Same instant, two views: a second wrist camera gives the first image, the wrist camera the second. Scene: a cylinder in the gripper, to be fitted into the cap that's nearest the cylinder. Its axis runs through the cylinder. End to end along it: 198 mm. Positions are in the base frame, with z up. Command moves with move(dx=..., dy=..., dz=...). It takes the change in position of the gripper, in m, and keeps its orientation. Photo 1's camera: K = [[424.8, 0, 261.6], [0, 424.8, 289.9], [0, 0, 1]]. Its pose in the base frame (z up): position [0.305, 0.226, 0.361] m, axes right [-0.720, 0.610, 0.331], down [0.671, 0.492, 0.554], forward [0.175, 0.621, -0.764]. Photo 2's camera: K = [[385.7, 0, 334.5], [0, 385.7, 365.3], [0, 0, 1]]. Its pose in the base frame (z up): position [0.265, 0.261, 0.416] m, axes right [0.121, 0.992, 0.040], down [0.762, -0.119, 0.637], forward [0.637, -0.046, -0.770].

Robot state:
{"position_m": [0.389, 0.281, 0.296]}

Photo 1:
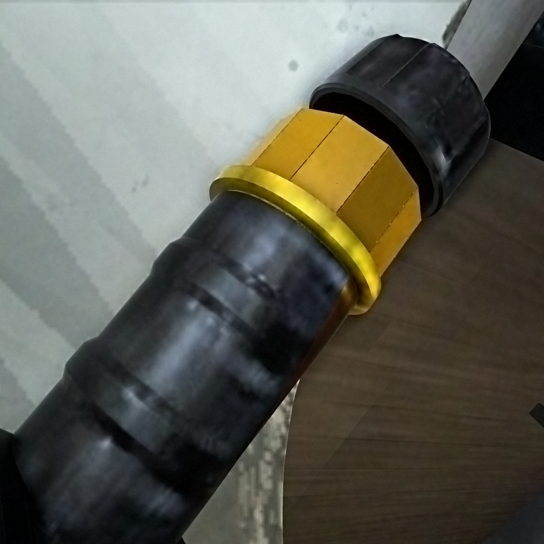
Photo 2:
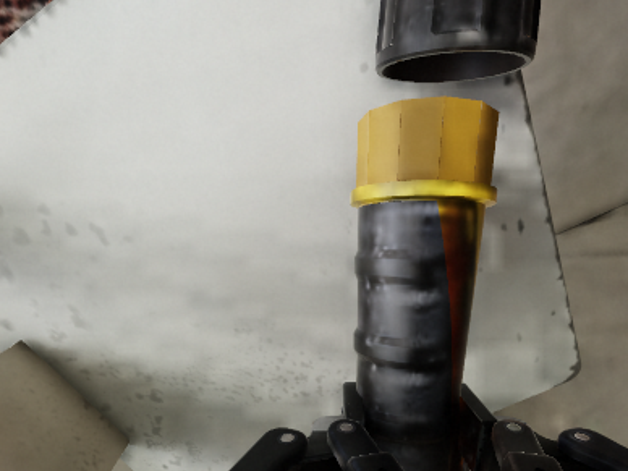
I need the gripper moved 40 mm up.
move(dx=0.000, dy=0.000, dz=0.040)
